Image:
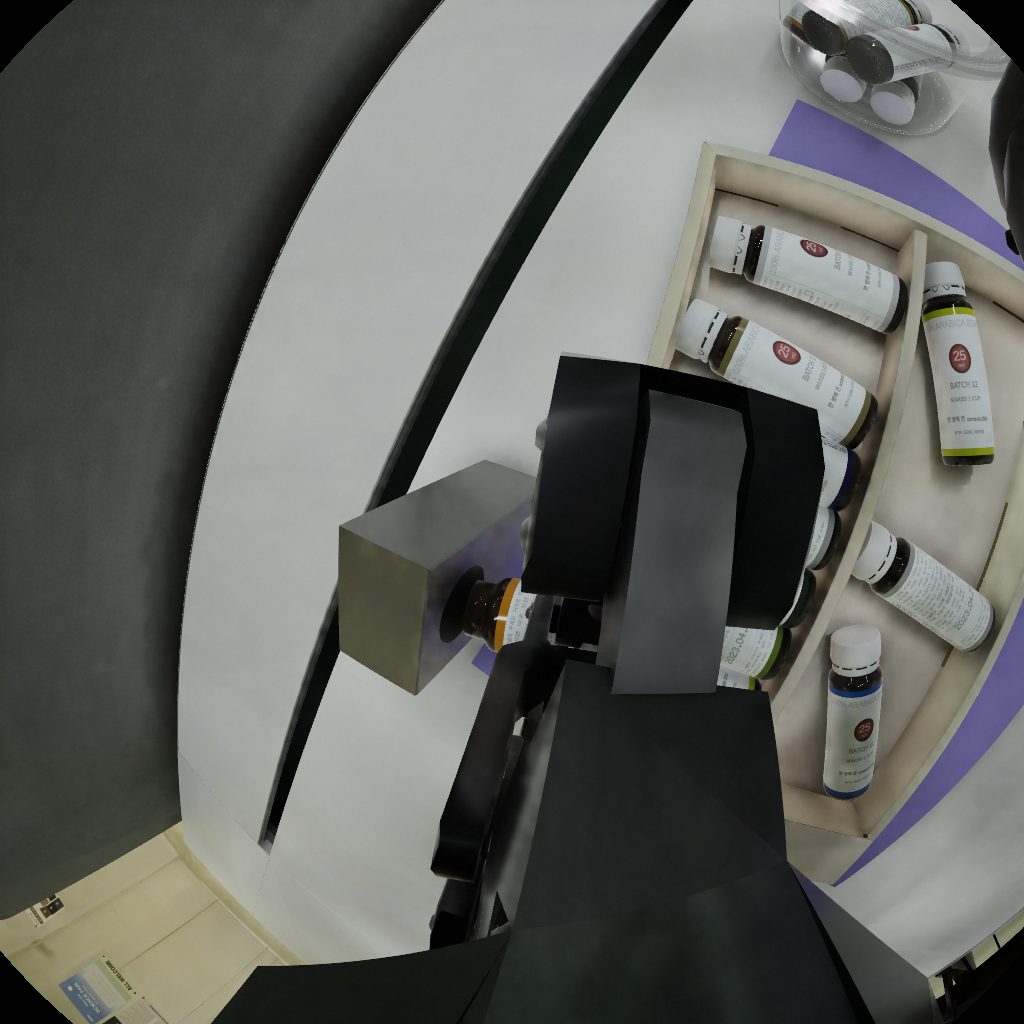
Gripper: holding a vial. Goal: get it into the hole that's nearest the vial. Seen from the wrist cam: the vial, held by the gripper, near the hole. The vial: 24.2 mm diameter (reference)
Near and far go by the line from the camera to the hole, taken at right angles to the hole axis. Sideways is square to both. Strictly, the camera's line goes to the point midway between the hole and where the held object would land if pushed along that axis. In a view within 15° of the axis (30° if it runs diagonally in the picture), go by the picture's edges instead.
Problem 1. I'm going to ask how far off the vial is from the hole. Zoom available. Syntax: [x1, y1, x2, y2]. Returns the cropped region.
[380, 490, 550, 660]
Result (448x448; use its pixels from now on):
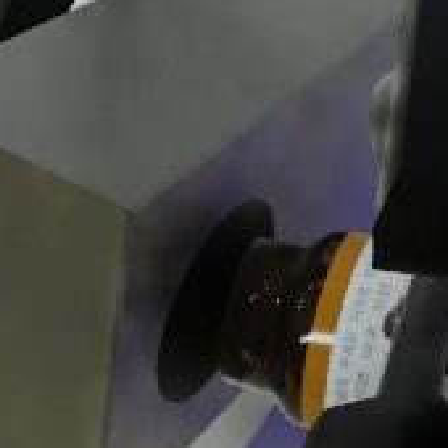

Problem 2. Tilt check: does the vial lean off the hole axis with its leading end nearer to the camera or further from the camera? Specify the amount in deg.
3° nearer

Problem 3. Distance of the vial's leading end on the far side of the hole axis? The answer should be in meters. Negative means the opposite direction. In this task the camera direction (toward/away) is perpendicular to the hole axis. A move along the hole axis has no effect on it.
+0.0025

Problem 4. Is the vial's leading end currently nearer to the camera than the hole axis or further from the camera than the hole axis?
further
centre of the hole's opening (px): [218, 302]
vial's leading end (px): [246, 310]
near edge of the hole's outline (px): [180, 284]
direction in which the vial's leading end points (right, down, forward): [-0.96, -0.17, 0.22]
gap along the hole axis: 0.0028 m
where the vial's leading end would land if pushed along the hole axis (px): [226, 301]
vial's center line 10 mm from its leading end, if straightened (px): [319, 344]
